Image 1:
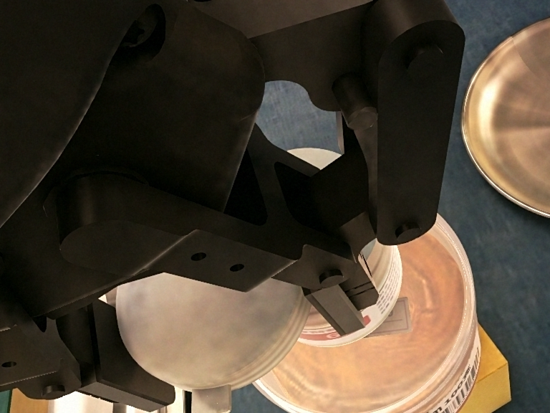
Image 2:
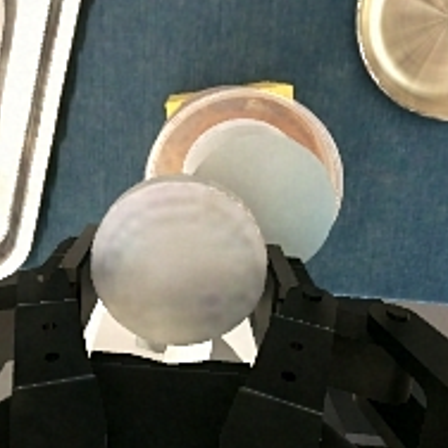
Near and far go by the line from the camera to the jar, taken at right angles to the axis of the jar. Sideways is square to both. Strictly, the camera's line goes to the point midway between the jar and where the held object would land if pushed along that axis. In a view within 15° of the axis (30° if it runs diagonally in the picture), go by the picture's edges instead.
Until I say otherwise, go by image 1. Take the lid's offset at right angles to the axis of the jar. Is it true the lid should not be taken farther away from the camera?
No
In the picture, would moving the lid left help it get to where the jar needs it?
No
